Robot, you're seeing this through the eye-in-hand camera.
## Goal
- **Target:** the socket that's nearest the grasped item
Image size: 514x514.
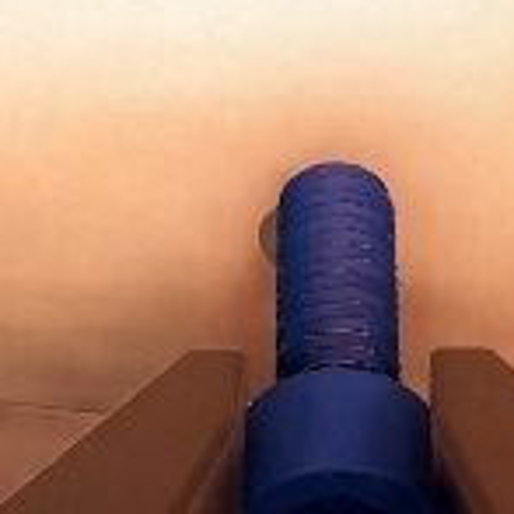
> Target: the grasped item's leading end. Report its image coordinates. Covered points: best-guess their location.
(335, 203)
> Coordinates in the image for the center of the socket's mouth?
(320, 245)
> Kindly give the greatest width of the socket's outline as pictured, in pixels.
122 px
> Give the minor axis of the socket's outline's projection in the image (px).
85 px
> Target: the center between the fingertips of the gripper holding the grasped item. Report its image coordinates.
(352, 391)
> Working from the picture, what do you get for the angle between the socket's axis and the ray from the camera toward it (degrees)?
46.0 degrees
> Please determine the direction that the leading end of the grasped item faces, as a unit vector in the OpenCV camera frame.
[0.07, -0.71, 0.70]
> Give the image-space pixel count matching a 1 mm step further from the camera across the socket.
9.5
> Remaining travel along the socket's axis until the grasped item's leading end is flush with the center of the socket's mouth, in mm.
2.7 mm
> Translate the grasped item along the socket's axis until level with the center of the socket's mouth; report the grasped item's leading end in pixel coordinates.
(342, 177)
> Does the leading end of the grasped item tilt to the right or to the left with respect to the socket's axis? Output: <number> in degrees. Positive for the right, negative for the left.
-9.5
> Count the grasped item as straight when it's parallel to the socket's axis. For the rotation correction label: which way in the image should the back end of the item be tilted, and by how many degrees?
Left, 9.5°
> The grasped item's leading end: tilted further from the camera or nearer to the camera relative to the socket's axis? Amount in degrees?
Further, 1.0 degrees
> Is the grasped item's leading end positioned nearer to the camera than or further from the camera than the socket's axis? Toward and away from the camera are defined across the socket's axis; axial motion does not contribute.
Nearer
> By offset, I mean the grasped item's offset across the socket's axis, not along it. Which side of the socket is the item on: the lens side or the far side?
the lens side
